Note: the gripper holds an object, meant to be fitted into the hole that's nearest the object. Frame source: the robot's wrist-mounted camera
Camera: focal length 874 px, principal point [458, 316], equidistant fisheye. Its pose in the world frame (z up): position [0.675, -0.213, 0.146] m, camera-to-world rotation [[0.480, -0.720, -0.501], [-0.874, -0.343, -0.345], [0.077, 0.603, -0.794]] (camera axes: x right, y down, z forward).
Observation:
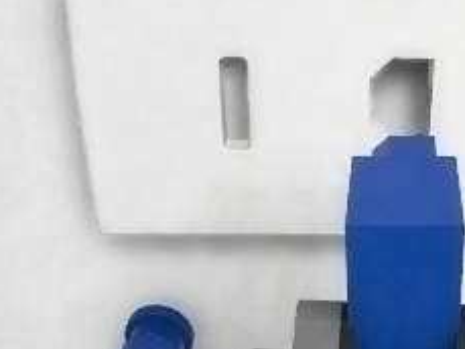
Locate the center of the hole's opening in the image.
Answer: [399, 111]
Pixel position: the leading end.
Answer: [402, 191]
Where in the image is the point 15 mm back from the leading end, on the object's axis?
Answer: [403, 252]
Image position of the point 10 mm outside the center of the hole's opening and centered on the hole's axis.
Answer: [401, 137]
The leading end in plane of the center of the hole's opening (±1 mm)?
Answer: no
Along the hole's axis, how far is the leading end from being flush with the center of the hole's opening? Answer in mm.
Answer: 30 mm
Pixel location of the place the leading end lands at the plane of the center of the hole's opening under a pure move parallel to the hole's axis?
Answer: [398, 102]
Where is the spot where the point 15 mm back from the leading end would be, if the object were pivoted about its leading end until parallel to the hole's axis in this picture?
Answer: [405, 253]
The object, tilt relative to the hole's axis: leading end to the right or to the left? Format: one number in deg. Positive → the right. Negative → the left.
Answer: 1.0
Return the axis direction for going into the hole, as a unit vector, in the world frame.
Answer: [0.00, 0.00, -1.00]
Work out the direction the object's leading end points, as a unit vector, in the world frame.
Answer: [0.00, -0.02, -1.00]
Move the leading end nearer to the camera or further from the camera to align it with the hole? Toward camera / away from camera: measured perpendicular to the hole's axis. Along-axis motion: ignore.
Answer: further
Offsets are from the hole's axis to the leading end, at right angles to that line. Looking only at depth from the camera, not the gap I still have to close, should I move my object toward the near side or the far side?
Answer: Toward the far side.
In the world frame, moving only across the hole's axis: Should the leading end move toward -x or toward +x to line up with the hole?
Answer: -x
